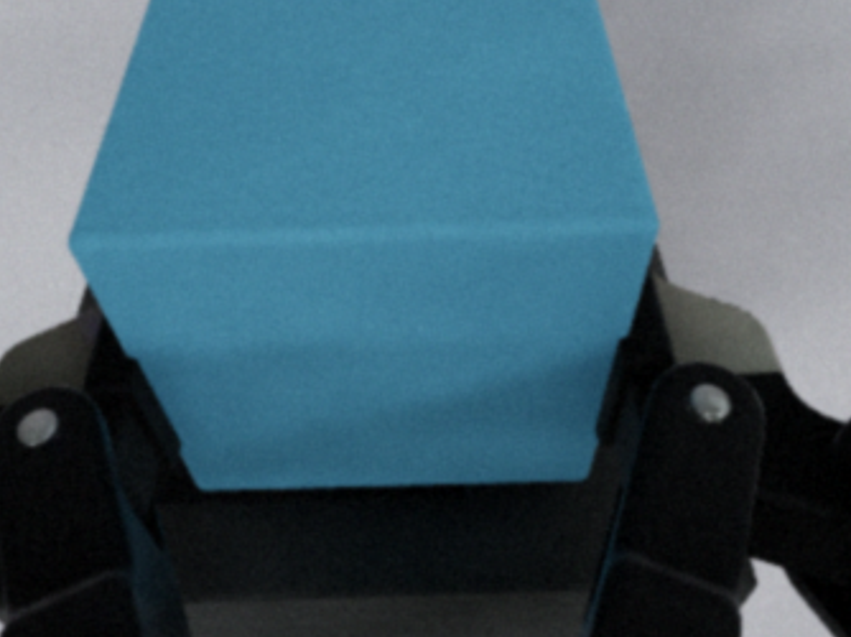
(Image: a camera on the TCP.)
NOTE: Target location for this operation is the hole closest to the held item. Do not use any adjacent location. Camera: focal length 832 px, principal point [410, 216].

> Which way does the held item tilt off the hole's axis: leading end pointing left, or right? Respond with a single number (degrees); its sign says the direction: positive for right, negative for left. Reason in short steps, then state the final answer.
Leading end at [392, 323]
50 mm back along its center line: [372, 108]
If it were straight, that would be at [376, 102]
The difference has a component of 4.7 px left
At about 7.52 px/mm, that's 4.7 / 7.52 = 0.6 mm
Its rear end leans asin(0.6 / 50) = 1° that way, so its leading end points right
=> 1

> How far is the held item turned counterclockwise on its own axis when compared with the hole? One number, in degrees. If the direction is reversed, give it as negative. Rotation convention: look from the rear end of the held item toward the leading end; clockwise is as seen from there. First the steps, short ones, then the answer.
Across its leading end, its midline runs from [224, 328] to [562, 318]
Matched to the hole, that would run from [223, 330] to [562, 316]
So it's rolled about 1° clockwise
=> -1

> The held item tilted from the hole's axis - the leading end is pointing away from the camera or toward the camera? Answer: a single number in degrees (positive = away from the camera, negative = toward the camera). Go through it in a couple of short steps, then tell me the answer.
If it were straight, the held item would be seen about 36° from end-on
It's seen about 34° from end-on
Its rear end leans 36 - 34 = 2° toward the camera, so its leading end points away from the camera
=> 2

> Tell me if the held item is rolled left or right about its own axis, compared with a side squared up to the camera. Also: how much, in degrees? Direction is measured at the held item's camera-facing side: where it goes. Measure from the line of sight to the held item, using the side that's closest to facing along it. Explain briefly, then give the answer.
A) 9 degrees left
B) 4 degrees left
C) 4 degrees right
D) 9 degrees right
Across its leading end, its midline runs from [224, 328] to [562, 318]
Square to the camera, that would run from [222, 339] to [560, 307]
So it's rolled about 4° left
=> B

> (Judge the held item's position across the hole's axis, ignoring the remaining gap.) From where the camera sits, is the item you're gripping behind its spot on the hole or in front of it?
In front

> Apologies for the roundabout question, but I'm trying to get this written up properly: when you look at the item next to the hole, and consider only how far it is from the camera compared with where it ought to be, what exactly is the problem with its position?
It's too close to the camera

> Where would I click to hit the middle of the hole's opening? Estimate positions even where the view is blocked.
[294, 339]

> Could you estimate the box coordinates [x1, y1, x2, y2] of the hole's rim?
[88, 211, 472, 507]

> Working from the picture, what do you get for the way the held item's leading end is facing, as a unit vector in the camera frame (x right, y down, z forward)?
[0.04, 0.66, 0.75]

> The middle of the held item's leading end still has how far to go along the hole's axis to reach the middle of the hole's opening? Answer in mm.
11.2 mm

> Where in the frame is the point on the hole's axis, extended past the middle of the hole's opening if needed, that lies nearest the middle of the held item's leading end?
[286, 303]

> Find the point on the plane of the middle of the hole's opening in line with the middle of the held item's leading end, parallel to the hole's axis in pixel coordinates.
[395, 358]
